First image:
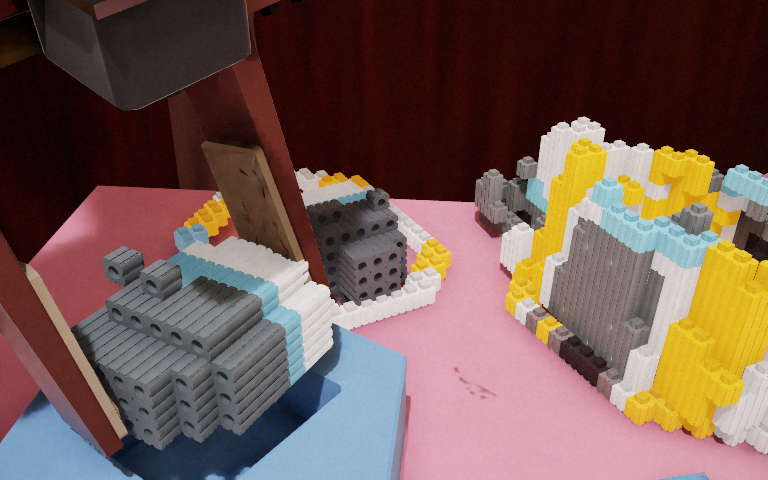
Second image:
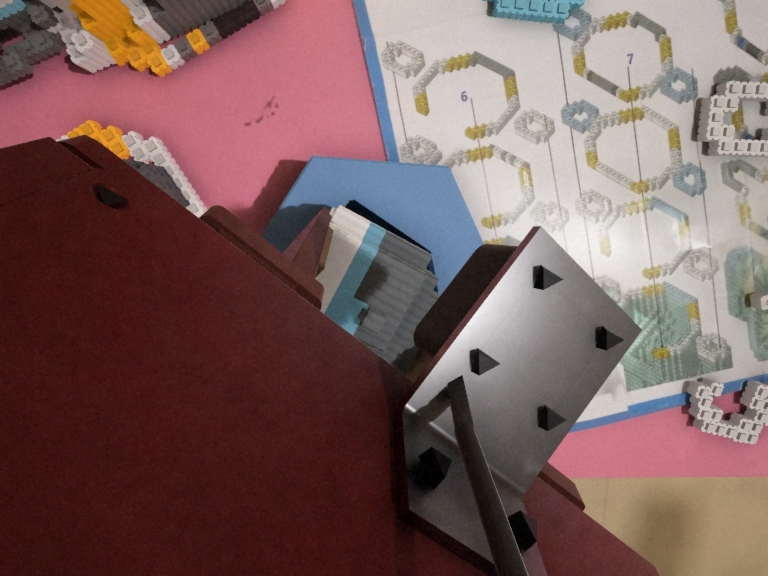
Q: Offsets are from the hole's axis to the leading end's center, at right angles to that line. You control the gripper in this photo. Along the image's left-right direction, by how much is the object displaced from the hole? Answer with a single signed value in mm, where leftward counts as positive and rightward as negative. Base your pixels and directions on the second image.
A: +1.8 mm
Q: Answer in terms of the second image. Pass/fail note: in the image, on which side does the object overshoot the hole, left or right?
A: Left
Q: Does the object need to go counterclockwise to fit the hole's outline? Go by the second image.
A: No
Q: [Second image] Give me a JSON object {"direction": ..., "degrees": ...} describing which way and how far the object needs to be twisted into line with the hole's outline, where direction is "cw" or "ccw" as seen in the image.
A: {"direction": "cw", "degrees": 6}
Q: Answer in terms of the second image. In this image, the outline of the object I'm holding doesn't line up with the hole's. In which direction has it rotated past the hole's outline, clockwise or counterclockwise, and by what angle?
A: Counterclockwise, 6°.
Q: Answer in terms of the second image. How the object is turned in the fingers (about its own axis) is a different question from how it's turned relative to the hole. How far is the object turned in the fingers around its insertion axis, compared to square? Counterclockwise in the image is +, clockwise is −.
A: 13°
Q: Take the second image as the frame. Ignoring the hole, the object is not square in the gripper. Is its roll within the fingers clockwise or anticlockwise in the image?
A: Anticlockwise
